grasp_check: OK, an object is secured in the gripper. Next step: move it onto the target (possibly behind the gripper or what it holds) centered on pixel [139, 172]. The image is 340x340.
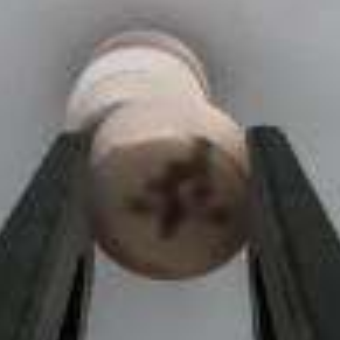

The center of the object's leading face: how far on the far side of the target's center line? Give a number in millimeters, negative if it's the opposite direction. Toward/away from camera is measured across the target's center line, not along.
-3.0
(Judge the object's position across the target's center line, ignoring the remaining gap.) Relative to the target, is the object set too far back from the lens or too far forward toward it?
Too far forward toward the lens, 3.0 mm.
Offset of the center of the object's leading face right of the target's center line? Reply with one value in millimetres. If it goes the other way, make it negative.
4.9
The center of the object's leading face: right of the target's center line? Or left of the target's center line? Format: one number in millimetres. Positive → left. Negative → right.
-4.9
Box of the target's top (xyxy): [60, 100, 217, 241]
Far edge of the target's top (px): (136, 242)
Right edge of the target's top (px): (218, 175)
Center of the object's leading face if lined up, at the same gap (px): (138, 179)
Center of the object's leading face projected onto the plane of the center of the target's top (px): (169, 156)
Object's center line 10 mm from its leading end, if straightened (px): (170, 208)
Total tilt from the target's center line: 2°
